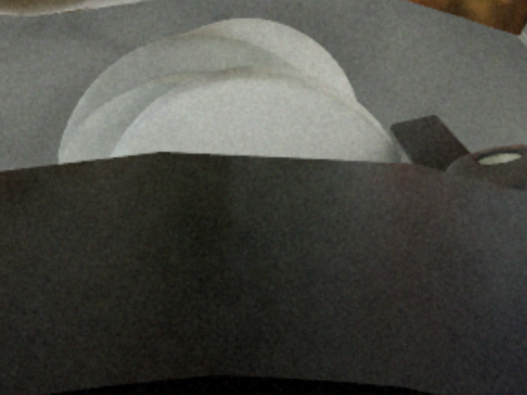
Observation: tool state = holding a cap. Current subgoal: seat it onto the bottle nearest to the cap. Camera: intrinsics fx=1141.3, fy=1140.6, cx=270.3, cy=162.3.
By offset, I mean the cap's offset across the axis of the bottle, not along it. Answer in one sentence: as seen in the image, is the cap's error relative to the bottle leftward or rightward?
Its error is rightward.
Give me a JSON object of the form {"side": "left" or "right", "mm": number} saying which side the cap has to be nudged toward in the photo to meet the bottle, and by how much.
{"side": "left", "mm": 12}
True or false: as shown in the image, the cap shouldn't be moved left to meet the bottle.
False
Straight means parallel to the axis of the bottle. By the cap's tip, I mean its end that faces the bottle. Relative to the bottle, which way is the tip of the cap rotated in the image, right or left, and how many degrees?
Left, 6 degrees
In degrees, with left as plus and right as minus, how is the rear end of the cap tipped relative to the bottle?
-6°
